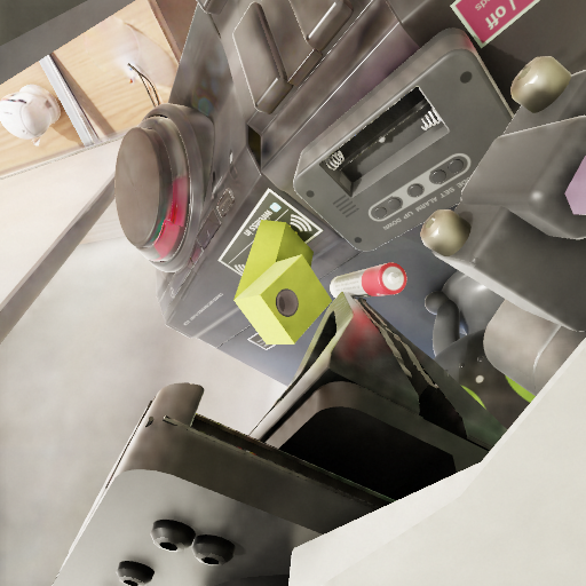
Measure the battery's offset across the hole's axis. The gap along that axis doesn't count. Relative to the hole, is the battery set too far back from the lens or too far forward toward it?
Too far back from the lens, 8.9 mm.
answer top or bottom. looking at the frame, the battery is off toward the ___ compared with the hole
top
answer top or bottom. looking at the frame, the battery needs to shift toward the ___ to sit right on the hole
bottom
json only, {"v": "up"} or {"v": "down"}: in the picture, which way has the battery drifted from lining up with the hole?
{"v": "up"}
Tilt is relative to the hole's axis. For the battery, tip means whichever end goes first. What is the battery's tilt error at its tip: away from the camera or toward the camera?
The tip is off by 22° away from the camera.
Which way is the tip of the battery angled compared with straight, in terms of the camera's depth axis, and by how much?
Away from the camera, 22°
